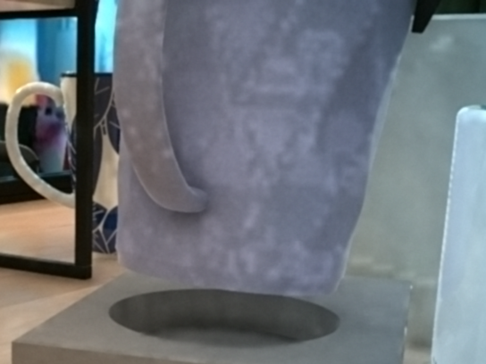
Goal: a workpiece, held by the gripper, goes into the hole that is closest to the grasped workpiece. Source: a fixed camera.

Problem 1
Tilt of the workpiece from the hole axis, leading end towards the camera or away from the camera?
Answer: Towards
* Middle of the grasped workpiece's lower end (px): (225, 274)
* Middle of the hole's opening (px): (222, 314)
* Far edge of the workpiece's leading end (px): (225, 261)
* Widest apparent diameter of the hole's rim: 233 px
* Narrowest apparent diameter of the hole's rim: 56 px
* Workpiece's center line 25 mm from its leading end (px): (237, 194)
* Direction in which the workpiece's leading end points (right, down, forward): [-0.11, 0.97, 0.22]
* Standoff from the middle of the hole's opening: 12.8 mm
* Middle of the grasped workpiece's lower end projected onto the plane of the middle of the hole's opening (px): (223, 313)
